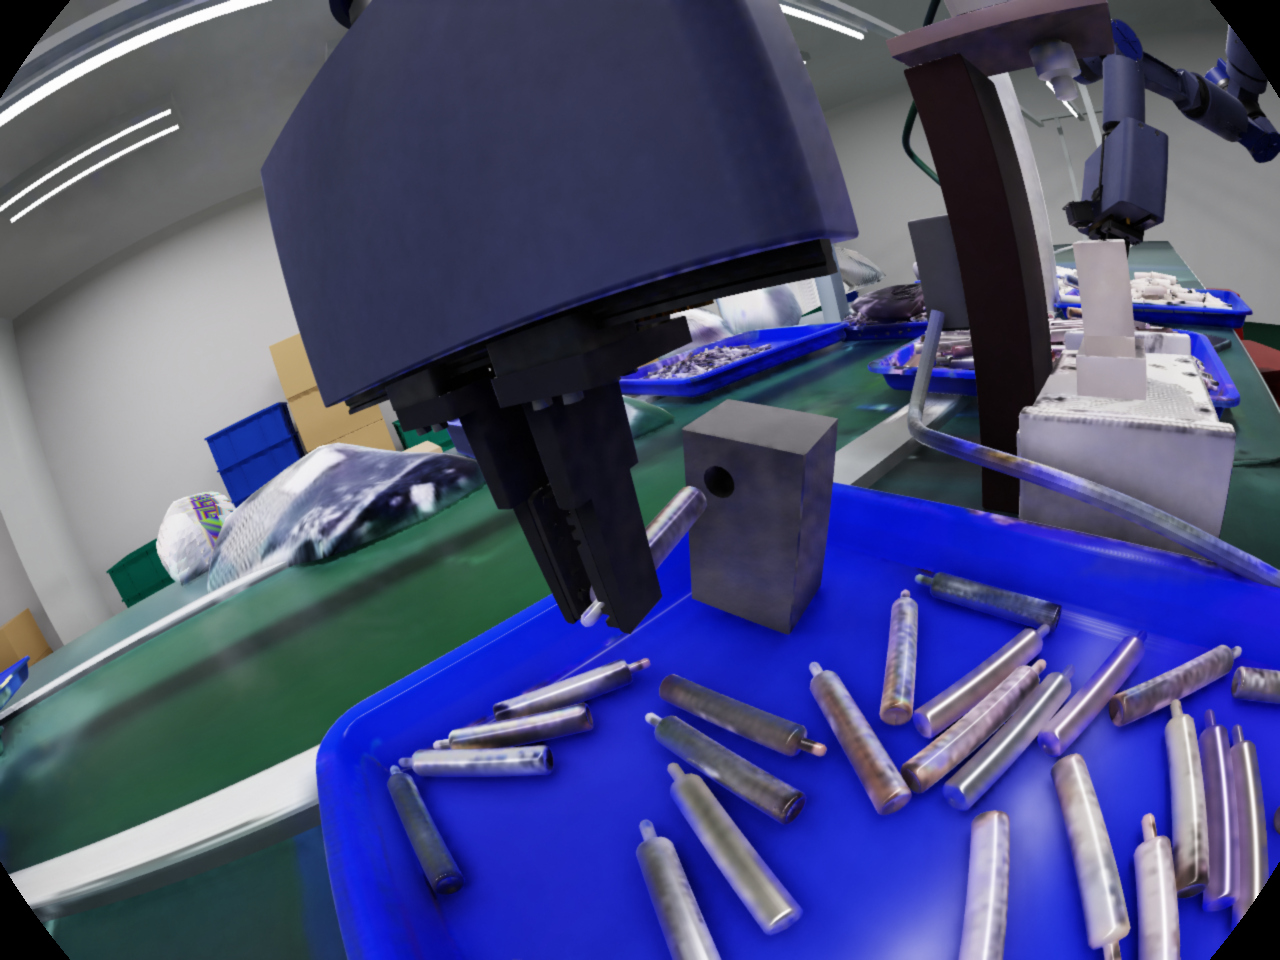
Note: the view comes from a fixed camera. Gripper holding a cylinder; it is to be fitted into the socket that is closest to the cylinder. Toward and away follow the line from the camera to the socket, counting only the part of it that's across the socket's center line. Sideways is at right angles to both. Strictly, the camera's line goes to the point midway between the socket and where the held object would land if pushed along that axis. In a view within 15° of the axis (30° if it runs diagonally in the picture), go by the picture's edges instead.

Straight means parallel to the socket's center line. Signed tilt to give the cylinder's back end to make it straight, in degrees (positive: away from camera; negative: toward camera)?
+5°
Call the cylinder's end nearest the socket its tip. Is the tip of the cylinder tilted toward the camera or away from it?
away
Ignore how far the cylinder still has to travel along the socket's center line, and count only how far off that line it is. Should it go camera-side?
Yes.
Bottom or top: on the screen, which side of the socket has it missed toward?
top
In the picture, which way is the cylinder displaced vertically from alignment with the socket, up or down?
Up
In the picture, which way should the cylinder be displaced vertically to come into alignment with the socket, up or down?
Down
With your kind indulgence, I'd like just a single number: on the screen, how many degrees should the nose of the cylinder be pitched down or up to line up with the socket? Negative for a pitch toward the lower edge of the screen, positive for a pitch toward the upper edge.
-6°
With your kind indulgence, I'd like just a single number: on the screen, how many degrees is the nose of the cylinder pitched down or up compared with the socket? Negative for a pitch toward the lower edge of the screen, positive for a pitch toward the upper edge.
+6°
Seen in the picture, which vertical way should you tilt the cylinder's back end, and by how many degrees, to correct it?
Up, 6°
